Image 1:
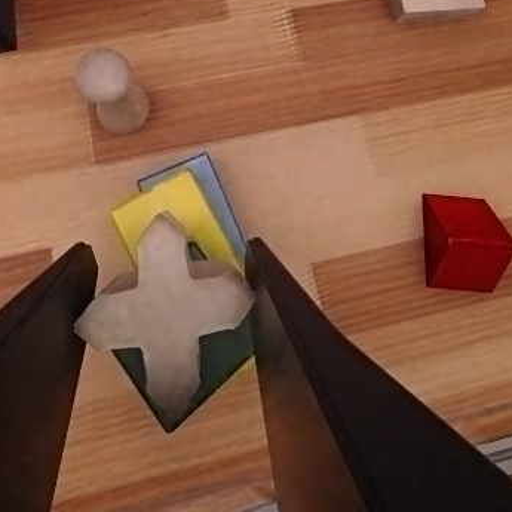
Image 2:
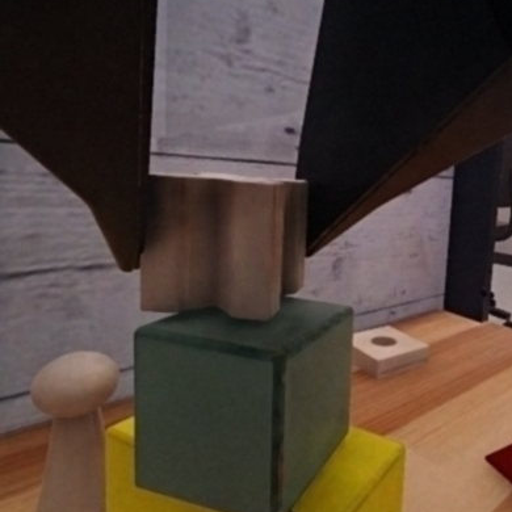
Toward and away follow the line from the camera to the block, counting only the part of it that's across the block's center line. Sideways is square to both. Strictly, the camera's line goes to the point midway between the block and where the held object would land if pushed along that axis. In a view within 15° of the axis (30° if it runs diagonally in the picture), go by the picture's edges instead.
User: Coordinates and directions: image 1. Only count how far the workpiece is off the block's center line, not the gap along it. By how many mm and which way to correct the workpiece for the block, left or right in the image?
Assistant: 2.2 mm right
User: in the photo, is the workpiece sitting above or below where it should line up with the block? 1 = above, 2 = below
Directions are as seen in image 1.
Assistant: 1
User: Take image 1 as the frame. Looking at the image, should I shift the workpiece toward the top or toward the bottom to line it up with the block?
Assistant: Shift it toward the bottom of the image.
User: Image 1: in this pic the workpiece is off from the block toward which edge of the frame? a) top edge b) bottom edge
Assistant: a
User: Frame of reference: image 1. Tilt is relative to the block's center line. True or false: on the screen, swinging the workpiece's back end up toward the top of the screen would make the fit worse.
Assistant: False
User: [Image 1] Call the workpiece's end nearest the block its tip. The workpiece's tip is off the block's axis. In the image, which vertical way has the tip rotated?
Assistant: Up
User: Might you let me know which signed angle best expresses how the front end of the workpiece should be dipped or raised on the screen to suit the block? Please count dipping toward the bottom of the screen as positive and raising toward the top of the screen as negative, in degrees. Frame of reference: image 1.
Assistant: +2°
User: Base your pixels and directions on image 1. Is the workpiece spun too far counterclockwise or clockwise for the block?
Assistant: Counterclockwise
